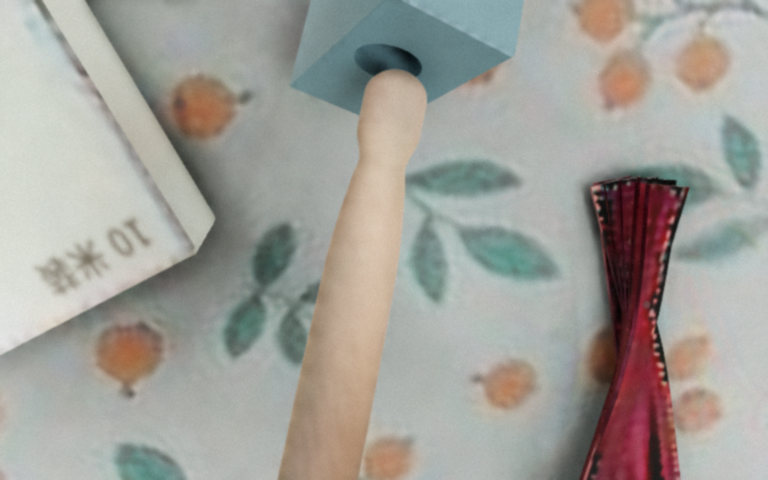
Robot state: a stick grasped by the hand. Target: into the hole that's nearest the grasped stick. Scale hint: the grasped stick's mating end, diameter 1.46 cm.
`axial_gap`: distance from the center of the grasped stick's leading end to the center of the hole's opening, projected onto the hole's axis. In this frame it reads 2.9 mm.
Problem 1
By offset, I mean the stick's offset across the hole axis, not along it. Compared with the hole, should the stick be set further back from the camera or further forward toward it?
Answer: Further back
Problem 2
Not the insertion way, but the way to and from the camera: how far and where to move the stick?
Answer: 2.4 mm farther from the camera
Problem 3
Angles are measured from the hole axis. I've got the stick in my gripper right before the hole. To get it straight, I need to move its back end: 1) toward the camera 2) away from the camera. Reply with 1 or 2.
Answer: 1
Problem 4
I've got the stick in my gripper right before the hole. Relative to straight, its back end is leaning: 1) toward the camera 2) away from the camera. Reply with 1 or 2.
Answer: 2
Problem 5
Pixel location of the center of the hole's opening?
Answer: [387, 63]
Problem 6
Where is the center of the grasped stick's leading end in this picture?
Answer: [400, 72]
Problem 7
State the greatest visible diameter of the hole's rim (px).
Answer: 69 px
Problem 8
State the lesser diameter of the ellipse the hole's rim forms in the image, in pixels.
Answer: 34 px
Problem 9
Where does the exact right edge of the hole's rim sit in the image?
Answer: [421, 70]
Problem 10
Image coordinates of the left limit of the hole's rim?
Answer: [353, 55]
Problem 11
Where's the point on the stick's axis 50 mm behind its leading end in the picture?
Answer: [358, 281]
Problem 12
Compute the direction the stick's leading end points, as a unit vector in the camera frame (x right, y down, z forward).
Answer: [0.19, -0.96, 0.18]
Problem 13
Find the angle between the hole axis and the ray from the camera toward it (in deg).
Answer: 62°
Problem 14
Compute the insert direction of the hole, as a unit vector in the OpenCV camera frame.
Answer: [0.19, -0.95, 0.23]
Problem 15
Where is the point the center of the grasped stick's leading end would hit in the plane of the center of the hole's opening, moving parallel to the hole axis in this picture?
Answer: [403, 61]
